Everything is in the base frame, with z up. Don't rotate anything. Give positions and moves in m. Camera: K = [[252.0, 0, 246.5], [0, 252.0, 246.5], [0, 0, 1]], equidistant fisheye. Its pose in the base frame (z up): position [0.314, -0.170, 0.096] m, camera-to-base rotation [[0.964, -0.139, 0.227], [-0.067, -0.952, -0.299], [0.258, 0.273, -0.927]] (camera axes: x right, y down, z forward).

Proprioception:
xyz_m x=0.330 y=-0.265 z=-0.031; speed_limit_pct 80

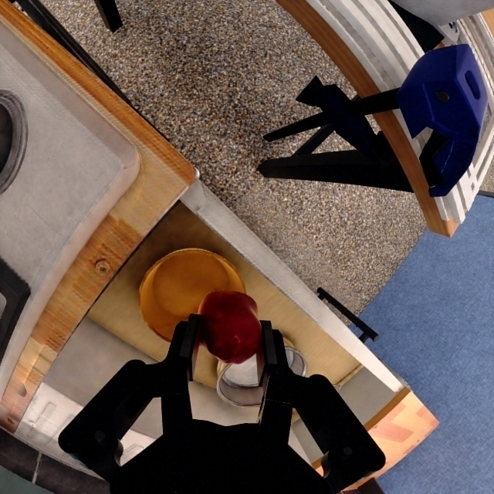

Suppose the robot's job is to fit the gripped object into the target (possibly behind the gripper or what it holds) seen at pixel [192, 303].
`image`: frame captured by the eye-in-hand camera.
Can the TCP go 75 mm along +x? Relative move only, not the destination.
x=0.075 y=0.000 z=0.000
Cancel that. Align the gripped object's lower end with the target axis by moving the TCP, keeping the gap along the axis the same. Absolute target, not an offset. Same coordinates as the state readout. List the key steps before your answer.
Now at x=0.330 y=-0.265 z=-0.031
Move by x=-0.022 y=0.003 z=0.000
x: 0.330 - 0.022 = 0.308
y: -0.265 + 0.003 = -0.262
z: -0.031 + 0.000 = -0.031
So: x=0.308 y=-0.262 z=-0.031
